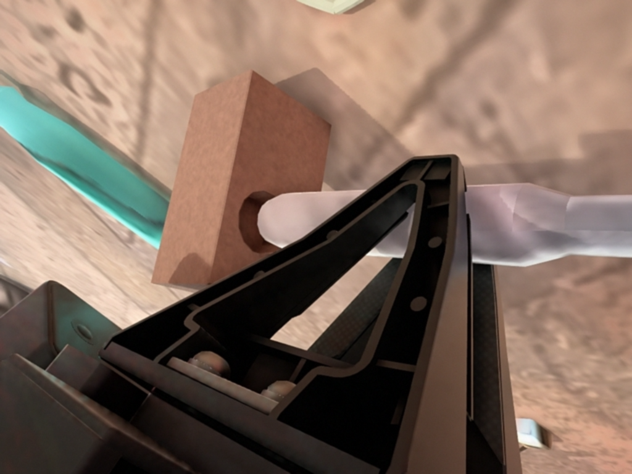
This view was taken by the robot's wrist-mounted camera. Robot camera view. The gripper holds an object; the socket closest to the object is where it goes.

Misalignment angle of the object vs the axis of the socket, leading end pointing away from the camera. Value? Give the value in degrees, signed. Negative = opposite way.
0

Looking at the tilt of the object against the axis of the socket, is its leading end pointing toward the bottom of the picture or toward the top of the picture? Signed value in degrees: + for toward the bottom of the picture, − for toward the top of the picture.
-5

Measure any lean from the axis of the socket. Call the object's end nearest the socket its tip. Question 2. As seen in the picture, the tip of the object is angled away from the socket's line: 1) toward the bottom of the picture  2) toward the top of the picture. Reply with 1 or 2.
2

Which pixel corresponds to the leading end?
(273, 221)

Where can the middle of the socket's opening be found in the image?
(263, 222)

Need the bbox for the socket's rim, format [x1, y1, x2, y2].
[238, 190, 286, 254]

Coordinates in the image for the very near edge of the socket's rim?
(238, 225)

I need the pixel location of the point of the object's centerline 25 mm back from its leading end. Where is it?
(333, 222)

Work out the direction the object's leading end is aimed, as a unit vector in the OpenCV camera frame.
[-0.75, -0.03, 0.66]

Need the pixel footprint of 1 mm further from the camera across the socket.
2.3

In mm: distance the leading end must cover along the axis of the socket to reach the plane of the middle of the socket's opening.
5.4 mm

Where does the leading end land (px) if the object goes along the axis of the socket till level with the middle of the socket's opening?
(262, 222)

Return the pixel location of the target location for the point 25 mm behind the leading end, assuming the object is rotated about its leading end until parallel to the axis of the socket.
(332, 214)
